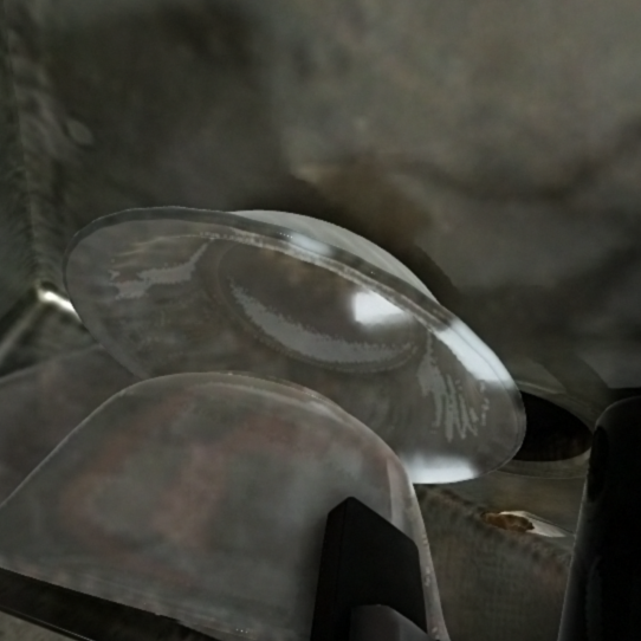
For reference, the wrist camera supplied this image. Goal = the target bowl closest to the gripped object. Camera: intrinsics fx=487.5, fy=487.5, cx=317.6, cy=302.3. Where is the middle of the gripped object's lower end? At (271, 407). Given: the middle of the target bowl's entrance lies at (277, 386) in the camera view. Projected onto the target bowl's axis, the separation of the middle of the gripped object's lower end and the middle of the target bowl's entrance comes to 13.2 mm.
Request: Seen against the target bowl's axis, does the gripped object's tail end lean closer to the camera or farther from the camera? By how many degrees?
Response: 1.0° farther
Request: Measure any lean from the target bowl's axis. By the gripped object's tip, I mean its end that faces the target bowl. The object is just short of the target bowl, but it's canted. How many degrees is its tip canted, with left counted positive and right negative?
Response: +6.5°
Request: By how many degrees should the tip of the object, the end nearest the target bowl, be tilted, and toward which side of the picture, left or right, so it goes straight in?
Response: 6.5° to the right
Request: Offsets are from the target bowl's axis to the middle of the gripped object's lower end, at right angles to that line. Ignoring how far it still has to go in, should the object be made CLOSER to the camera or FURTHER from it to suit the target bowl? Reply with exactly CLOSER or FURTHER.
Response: FURTHER
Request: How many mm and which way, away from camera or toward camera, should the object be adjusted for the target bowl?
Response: 11.7 mm away from the camera.
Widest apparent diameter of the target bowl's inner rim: 459 px
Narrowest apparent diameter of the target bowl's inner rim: 189 px
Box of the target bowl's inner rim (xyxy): [77, 229, 503, 479]
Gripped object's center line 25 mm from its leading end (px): (251, 476)
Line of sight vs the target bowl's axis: 67.7°
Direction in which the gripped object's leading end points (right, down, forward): [0.22, -0.82, 0.53]
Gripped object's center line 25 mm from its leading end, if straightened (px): (244, 473)
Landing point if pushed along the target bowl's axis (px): (284, 376)
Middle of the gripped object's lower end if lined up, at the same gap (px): (265, 416)
